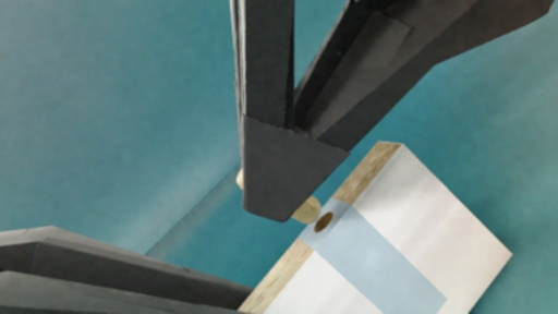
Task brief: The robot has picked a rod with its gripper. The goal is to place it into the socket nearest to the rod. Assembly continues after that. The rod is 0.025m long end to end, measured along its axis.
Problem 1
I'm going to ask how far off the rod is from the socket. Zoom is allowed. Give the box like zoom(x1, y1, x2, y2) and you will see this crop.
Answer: zoom(270, 160, 380, 270)
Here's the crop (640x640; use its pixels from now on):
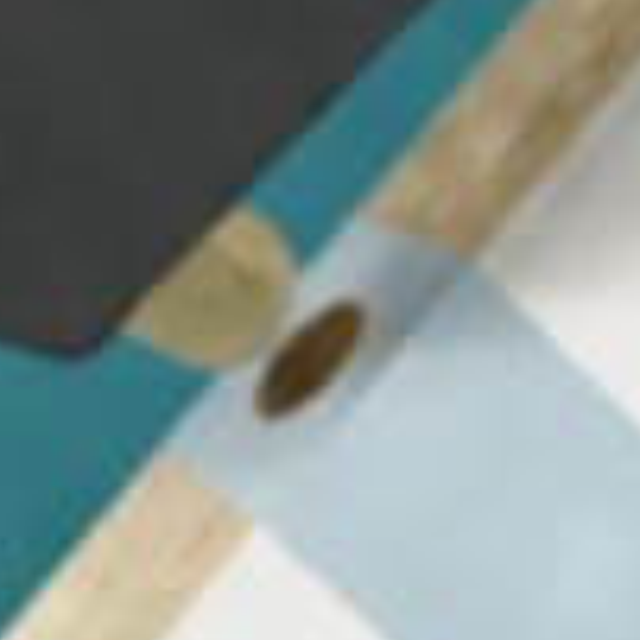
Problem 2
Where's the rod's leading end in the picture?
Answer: (255, 309)
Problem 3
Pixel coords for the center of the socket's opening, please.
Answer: (309, 360)
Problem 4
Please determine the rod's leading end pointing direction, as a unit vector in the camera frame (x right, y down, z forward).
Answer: [0.80, 0.49, 0.35]
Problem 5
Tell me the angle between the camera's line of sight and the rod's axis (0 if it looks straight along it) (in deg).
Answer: 63
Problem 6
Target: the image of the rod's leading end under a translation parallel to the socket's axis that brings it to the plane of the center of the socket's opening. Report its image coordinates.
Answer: (351, 393)
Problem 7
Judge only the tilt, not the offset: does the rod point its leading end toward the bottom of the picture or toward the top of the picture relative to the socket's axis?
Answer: Up
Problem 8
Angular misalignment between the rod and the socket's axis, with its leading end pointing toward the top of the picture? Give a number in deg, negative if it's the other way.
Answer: 10
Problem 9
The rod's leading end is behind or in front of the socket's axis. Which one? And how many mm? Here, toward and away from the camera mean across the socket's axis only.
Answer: 6.7 mm in front
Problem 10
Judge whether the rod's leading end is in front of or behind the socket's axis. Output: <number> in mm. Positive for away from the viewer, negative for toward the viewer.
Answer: -6.7
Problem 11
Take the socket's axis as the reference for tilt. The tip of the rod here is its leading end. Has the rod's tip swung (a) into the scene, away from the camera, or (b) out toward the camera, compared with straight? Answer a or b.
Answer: a
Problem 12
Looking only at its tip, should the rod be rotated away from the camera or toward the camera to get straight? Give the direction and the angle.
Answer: Toward the camera, 6°
